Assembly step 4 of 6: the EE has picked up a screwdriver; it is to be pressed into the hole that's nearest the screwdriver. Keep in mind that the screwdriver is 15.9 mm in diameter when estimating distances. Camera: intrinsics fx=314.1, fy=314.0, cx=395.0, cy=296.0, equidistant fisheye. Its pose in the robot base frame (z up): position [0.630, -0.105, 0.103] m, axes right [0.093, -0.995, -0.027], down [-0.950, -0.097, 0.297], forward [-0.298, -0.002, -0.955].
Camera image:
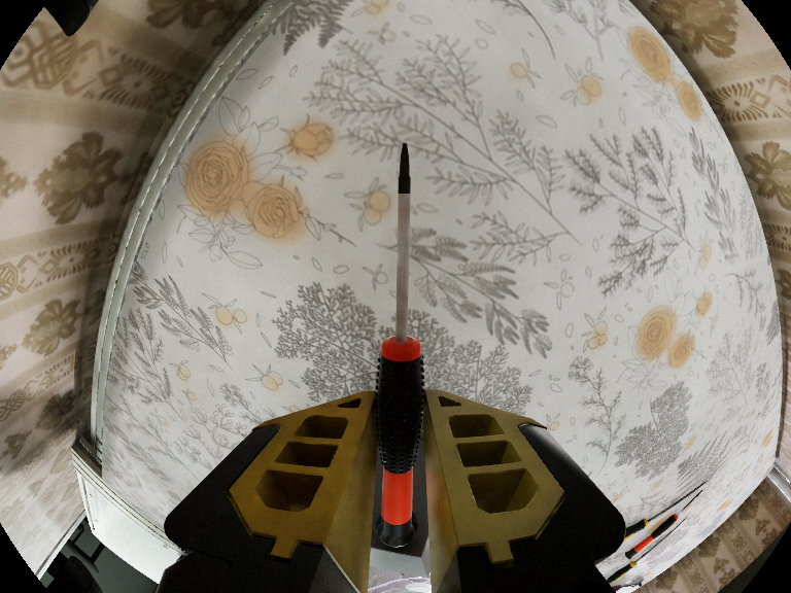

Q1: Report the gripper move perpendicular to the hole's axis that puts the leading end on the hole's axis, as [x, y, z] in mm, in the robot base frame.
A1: [-0.1, 0.4, -6.4]

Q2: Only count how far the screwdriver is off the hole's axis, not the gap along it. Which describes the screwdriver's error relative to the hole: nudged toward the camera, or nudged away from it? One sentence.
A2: It's nudged toward the camera.

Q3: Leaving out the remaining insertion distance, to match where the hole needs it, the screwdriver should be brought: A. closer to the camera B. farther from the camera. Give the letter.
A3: B

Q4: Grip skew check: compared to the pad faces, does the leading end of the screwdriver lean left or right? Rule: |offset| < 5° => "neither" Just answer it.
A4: neither

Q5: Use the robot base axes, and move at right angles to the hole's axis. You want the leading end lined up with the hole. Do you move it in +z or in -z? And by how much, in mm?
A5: -z, 6.4 mm

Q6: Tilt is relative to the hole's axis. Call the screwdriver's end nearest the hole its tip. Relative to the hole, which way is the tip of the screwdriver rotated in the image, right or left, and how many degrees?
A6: Left, 11 degrees
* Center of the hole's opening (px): (396, 524)
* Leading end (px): (396, 533)
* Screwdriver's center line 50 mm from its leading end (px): (398, 460)
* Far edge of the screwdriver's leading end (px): (391, 519)
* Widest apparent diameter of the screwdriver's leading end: 37 px
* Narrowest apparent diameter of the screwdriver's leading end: 29 px
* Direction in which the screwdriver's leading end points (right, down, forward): [-0.01, 0.96, 0.28]
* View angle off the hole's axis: 33°
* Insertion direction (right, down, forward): [0.17, 0.94, 0.29]
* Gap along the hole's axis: 2.4 mm
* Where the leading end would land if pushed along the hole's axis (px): (397, 535)
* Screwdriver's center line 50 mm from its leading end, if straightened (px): (370, 462)
